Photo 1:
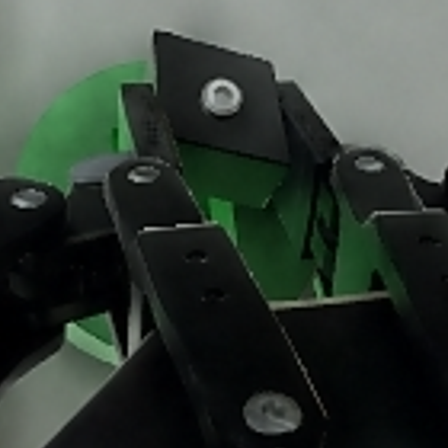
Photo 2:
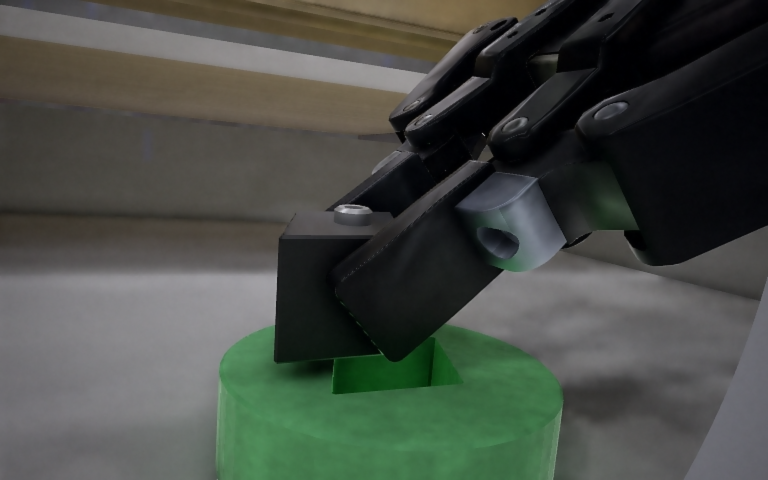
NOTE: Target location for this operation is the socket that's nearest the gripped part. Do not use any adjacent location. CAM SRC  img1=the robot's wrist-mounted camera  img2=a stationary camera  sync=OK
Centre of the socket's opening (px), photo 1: [175, 199]
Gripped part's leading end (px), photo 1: [201, 145]
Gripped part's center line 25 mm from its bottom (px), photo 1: [221, 94]
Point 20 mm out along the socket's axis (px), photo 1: [196, 168]
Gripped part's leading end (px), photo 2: [336, 333]
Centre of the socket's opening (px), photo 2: [391, 361]
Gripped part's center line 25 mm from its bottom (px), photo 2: [343, 221]
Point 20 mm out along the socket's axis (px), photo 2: [398, 271]
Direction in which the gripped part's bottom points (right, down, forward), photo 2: [-0.08, 0.97, 0.22]
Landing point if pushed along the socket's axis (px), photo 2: [334, 354]
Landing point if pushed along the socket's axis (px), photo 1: [196, 154]
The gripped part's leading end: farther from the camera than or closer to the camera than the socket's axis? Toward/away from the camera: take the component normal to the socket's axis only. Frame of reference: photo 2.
Farther
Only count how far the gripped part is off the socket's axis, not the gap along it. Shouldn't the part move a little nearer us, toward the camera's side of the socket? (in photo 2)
Yes
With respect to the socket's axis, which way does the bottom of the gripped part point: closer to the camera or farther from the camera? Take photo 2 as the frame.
Farther
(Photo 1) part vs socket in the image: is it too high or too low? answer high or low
high
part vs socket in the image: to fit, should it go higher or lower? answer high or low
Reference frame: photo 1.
low
